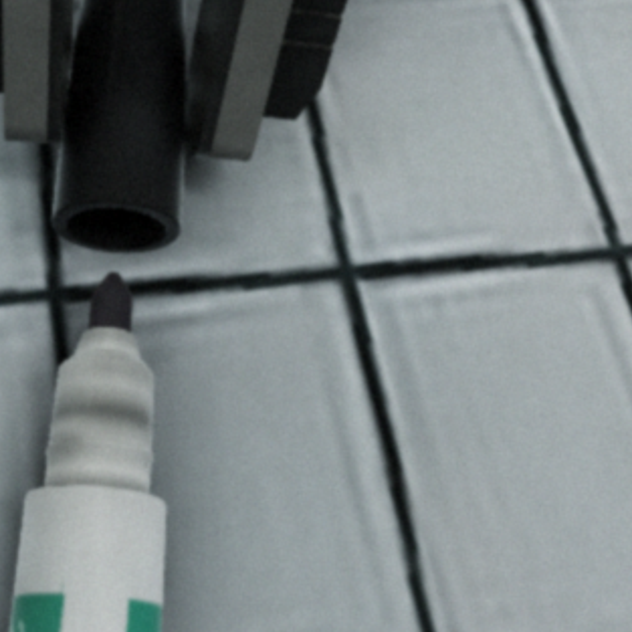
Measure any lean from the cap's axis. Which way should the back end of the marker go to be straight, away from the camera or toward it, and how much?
Away from the camera, 3 degrees.

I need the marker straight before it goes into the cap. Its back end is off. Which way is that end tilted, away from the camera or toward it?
Toward the camera.
